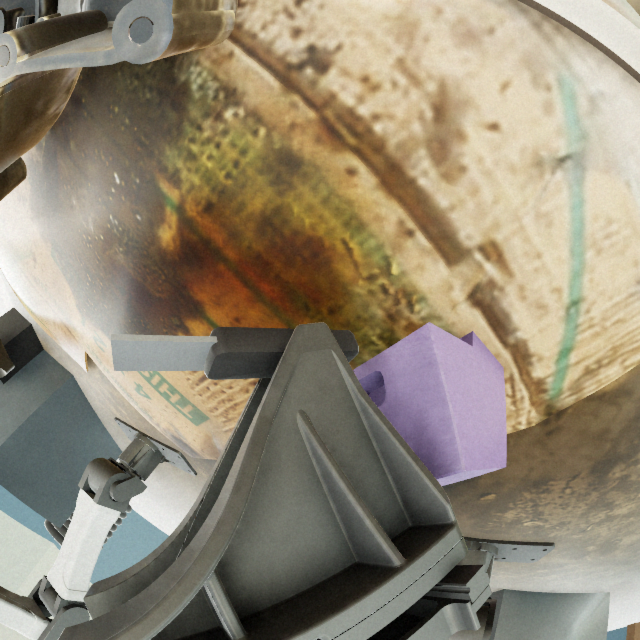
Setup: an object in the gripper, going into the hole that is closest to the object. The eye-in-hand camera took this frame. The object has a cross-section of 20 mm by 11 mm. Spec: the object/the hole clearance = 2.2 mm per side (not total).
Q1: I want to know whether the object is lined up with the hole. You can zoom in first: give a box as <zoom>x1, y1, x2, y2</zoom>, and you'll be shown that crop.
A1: <zoom>130, 190, 450, 510</zoom>
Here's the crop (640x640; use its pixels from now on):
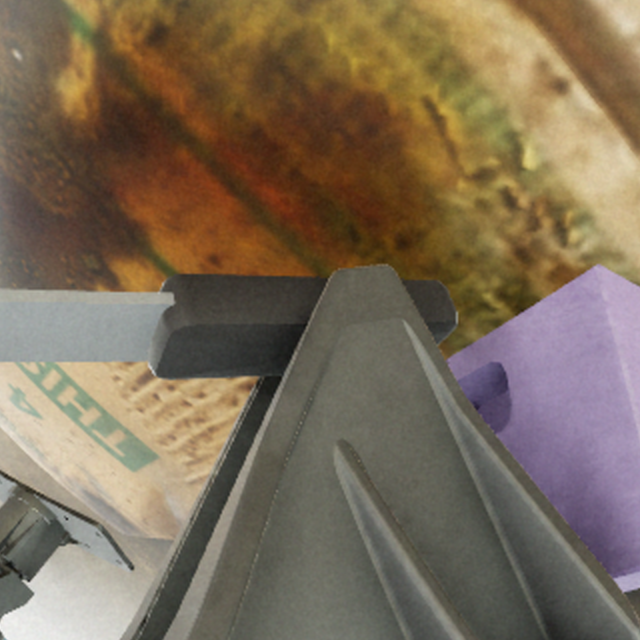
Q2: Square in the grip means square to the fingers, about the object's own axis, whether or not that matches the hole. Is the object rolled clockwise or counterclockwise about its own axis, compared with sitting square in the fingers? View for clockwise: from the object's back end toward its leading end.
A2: Counterclockwise
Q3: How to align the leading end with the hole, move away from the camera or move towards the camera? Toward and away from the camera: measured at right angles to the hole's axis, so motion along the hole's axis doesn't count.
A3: Towards
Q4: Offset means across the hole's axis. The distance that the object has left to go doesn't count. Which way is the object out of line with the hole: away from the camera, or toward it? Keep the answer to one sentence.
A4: It is out of line away from the camera.
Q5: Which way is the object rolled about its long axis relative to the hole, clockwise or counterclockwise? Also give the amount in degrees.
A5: Counterclockwise, 4°
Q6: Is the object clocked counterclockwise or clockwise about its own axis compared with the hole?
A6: Counterclockwise
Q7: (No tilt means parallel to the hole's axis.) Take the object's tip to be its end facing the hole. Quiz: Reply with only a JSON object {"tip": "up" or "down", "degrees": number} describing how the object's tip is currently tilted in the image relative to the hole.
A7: {"tip": "up", "degrees": 16}
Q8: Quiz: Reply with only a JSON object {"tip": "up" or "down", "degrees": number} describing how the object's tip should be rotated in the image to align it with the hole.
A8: {"tip": "down", "degrees": 16}
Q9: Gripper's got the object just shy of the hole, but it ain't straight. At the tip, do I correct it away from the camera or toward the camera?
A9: Toward
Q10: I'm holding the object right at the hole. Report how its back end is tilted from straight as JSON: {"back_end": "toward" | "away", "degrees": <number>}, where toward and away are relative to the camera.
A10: {"back_end": "toward", "degrees": 2}
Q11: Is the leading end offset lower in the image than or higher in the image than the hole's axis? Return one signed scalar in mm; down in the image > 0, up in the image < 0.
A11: -15.0
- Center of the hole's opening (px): (466, 410)
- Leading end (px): (434, 324)
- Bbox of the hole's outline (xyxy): [427, 361, 511, 458]
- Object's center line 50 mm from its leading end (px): (188, 329)
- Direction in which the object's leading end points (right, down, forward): [0.84, 0.04, 0.55]
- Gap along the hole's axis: 12.6 mm
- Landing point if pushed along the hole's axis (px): (478, 340)
